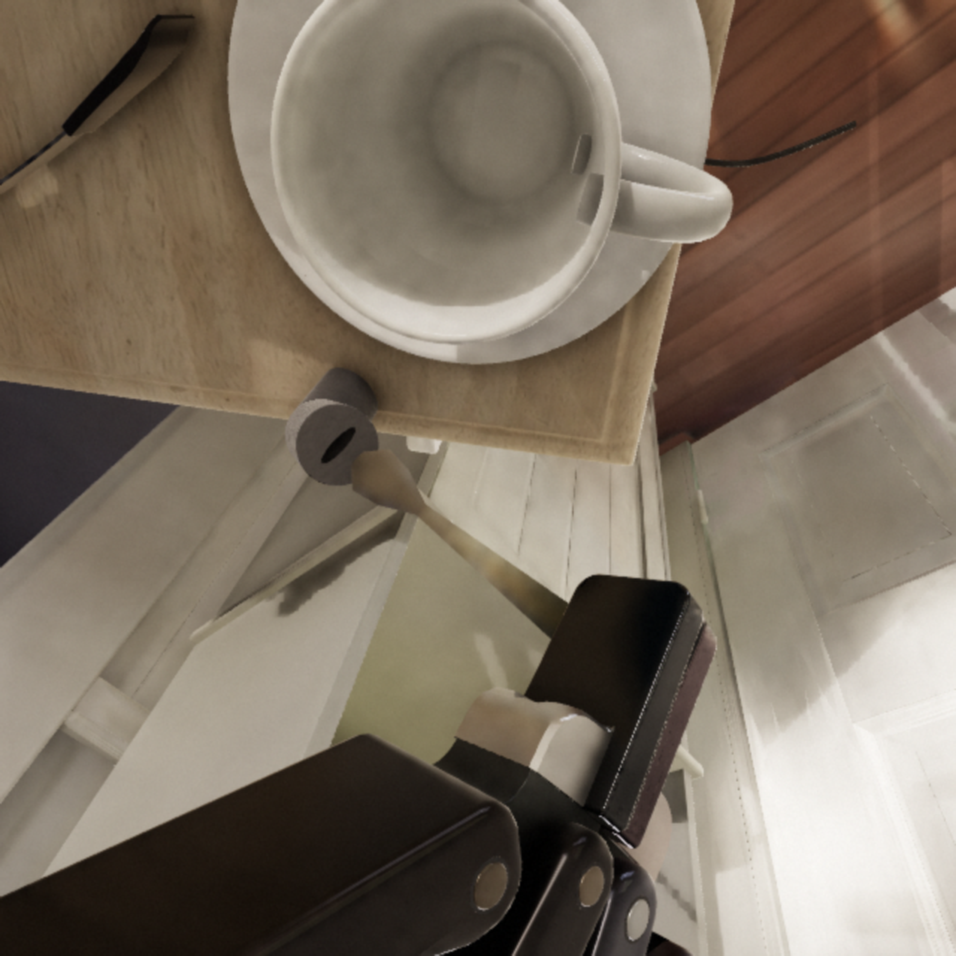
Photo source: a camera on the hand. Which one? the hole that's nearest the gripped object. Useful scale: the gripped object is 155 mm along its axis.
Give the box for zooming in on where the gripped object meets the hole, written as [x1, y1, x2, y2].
[300, 380, 450, 530]
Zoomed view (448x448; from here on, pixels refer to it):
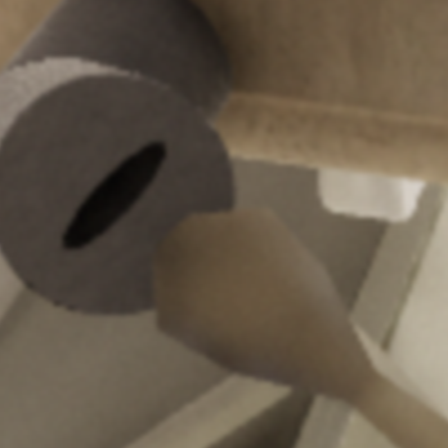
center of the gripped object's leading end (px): x=173, y=237
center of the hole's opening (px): x=114, y=196
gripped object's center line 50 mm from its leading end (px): x=316, y=350
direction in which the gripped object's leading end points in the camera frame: [-0.44, -0.25, 0.86]

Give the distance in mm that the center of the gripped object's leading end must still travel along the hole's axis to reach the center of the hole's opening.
Unclear when looking along the axis: about 31 to 60 mm. A side view would settle it.
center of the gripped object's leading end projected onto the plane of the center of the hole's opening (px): x=123, y=204
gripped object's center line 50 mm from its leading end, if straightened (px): x=271, y=301

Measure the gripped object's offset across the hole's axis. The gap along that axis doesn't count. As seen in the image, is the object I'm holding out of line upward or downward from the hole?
downward

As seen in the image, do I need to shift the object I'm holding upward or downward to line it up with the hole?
upward

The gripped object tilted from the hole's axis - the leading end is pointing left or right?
left

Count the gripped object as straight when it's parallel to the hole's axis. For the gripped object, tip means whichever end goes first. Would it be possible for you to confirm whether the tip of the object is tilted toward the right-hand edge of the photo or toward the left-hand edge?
It is tilted toward the left-hand edge.

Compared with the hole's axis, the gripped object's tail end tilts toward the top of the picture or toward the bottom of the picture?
down

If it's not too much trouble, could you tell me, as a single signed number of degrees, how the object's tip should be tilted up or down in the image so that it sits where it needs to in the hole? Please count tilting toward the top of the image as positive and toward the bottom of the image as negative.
-6°
